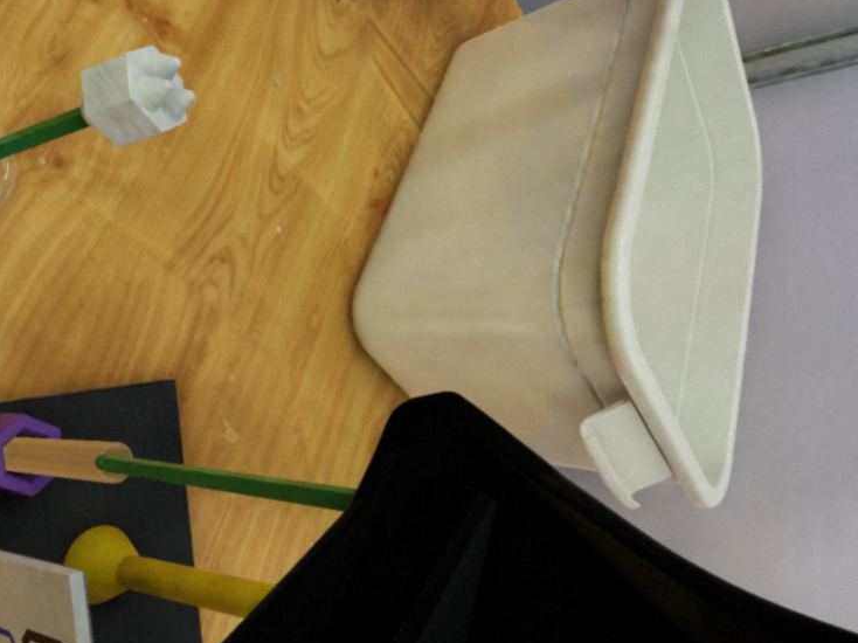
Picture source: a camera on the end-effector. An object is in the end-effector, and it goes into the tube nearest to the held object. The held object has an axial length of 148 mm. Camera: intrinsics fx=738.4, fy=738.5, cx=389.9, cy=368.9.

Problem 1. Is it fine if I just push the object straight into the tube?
No. Swing the object's rear end 3° further from the camera, pivoting on its leading end. Move the object 10.0 mm further from the camera. Then guide it straight in.

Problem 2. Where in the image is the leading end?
[99, 461]

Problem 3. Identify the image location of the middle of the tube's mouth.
[115, 462]

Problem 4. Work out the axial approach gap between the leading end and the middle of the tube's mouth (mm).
7.0

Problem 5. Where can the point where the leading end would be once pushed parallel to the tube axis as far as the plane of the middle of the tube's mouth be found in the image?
[86, 460]

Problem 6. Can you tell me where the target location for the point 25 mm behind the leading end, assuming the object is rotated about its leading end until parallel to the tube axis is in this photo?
[151, 466]
